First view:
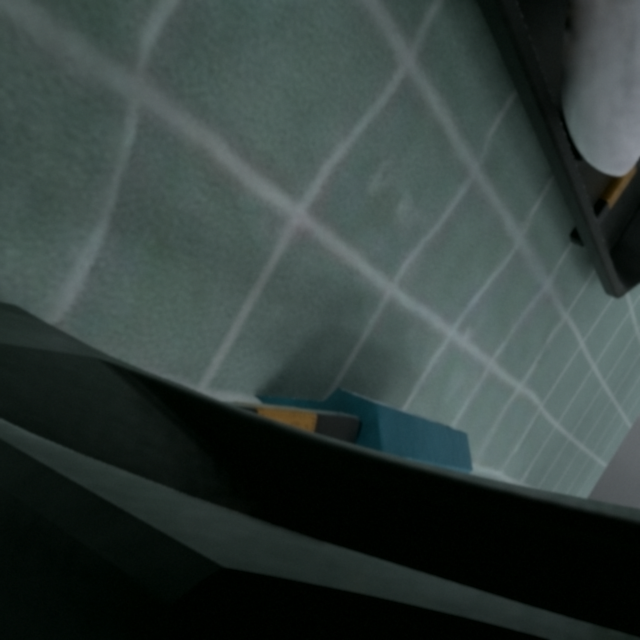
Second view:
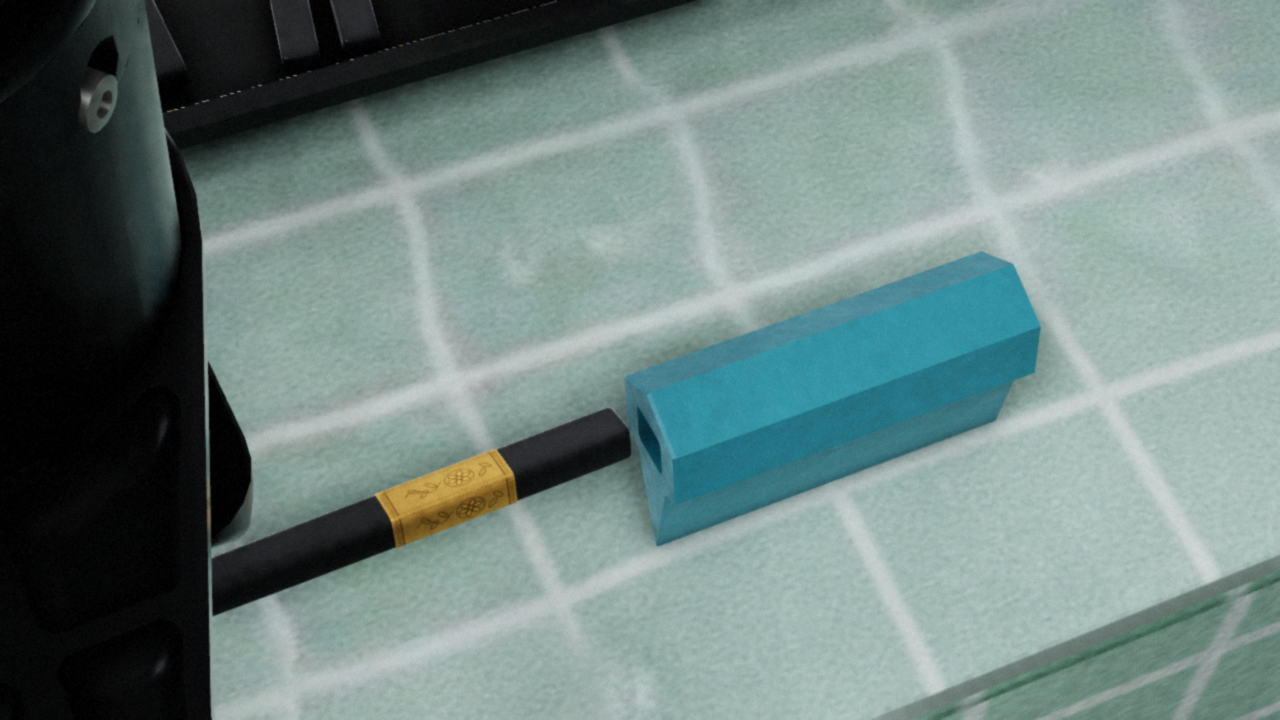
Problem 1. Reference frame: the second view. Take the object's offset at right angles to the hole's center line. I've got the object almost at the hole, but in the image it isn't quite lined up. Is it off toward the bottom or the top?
top

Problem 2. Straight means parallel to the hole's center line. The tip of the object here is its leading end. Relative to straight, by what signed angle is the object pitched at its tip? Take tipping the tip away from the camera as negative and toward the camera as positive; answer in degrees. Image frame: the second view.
-5°

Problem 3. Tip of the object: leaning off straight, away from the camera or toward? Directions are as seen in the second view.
Away

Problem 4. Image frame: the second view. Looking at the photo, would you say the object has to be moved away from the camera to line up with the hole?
Yes

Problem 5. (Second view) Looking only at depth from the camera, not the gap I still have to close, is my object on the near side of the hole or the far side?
It's on the near side.
